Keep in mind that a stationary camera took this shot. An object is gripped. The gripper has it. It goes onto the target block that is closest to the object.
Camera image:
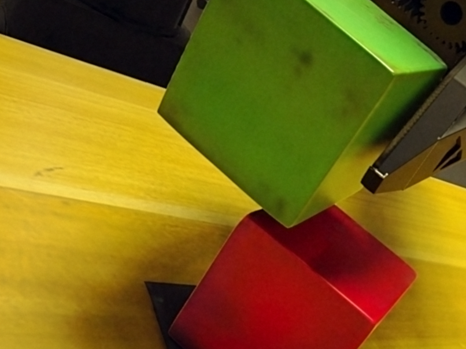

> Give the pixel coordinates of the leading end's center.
x=267, y=155
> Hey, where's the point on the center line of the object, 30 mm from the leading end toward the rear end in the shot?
x=332, y=48
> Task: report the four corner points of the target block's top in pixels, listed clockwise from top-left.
x=241, y=211, x=312, y=182, x=422, y=272, x=377, y=326
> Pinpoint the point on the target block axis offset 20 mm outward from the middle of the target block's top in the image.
x=387, y=182
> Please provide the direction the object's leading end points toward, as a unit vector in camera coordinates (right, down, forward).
[-0.53, 0.70, 0.48]
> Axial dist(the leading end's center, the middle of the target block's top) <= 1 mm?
No
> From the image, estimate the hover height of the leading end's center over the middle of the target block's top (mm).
8 mm
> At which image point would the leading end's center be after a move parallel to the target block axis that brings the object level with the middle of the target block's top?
x=251, y=181
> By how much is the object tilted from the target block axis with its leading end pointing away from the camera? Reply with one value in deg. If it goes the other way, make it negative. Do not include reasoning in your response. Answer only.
4.2
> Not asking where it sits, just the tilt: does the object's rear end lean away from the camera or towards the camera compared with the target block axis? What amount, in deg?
Towards, 4.2°
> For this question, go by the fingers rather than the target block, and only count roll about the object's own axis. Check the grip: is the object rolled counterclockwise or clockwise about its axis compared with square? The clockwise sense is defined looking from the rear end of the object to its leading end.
Clockwise
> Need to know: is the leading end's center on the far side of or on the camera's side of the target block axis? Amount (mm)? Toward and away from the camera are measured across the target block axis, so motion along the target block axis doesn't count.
Far side, 1 mm
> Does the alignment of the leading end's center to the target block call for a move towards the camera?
Yes
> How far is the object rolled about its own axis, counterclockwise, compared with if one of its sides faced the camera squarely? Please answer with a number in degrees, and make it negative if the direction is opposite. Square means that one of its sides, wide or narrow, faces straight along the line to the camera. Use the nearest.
-20.6
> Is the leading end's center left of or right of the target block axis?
Left
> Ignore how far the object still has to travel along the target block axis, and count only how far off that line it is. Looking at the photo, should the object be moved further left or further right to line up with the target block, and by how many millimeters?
Further right, 27 mm
